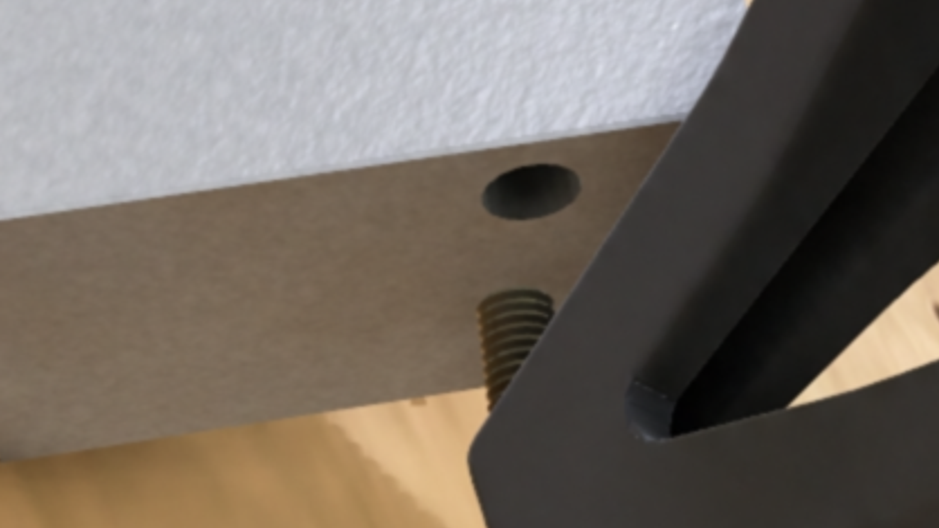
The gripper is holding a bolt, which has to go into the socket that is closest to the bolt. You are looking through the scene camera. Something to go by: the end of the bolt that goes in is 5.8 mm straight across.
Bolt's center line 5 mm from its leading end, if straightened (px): [525, 359]
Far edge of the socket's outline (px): [536, 218]
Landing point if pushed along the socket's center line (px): [489, 171]
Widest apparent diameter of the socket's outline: 102 px
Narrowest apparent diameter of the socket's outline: 54 px
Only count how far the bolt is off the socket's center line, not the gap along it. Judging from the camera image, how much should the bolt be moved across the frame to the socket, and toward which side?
3 mm toward the right
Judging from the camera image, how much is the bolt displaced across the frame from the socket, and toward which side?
3 mm toward the left
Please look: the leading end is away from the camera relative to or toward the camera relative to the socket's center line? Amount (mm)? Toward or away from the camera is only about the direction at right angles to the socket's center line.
Toward, 4 mm
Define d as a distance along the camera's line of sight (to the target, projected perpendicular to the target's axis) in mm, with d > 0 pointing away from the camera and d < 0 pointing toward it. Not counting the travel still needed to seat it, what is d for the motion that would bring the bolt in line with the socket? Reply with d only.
4
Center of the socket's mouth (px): [531, 192]
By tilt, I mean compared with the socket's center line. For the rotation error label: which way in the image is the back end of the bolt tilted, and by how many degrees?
Left, 3°
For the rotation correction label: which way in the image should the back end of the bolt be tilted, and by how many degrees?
Right, 3°
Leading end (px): [514, 301]
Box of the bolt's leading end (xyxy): [475, 283, 553, 319]
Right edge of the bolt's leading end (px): [553, 296]
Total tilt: 5°
